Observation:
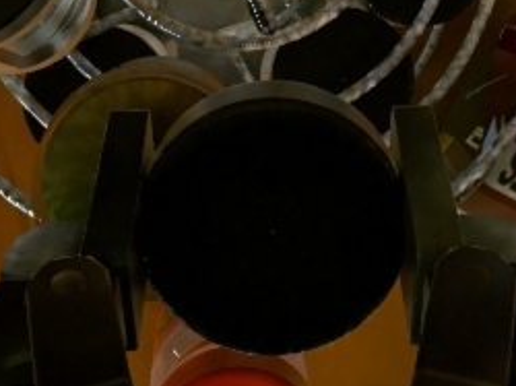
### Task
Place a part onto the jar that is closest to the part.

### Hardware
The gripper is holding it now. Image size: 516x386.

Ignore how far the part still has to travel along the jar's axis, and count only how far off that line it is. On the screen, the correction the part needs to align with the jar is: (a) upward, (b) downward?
(a) upward
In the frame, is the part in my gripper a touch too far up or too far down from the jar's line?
down
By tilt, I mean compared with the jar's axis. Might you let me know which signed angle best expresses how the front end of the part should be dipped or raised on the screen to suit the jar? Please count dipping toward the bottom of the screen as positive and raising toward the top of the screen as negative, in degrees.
+11°
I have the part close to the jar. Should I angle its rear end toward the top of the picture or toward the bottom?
Top
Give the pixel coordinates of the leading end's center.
(272, 203)
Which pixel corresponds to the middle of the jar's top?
(147, 178)
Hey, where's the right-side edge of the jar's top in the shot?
(246, 177)
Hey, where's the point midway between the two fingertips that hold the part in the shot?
(271, 143)
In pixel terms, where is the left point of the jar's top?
(47, 180)
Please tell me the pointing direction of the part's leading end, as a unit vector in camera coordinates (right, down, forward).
[-0.01, -0.17, 0.99]
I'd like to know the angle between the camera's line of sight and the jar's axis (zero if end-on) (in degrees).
9
